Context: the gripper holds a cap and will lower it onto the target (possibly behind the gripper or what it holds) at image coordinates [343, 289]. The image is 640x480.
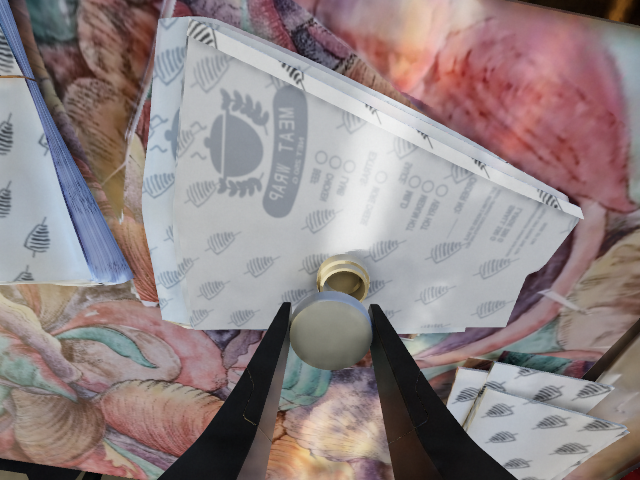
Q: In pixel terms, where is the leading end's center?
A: [330, 326]

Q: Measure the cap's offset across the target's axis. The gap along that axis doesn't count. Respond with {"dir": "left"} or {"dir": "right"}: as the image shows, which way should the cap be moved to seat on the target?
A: {"dir": "right"}

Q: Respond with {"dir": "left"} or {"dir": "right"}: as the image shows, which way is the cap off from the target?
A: {"dir": "left"}

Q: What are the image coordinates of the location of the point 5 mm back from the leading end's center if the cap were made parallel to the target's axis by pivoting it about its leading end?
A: [330, 333]

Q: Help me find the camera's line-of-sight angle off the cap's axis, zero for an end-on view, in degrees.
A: 37 degrees

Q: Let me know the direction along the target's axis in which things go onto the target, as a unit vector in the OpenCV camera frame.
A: [0.03, -0.37, 0.93]

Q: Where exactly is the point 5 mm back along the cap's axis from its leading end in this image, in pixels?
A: [330, 332]

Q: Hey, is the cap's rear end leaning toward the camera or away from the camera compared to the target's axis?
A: toward

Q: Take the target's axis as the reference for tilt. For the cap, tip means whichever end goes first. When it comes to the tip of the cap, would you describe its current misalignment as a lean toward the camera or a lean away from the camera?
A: Away

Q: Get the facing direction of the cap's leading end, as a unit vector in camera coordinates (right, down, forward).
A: [0.03, -0.29, 0.96]

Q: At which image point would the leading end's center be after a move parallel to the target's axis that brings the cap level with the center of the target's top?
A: [329, 275]

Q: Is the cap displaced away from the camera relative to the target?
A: No

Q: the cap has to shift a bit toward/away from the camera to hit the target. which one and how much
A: away, 11.8 mm

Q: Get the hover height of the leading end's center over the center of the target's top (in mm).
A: 48.0 mm

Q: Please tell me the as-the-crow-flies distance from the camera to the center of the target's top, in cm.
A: 16.7 cm

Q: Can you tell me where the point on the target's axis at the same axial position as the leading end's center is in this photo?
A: [349, 343]

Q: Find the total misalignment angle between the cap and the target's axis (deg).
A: 5 degrees
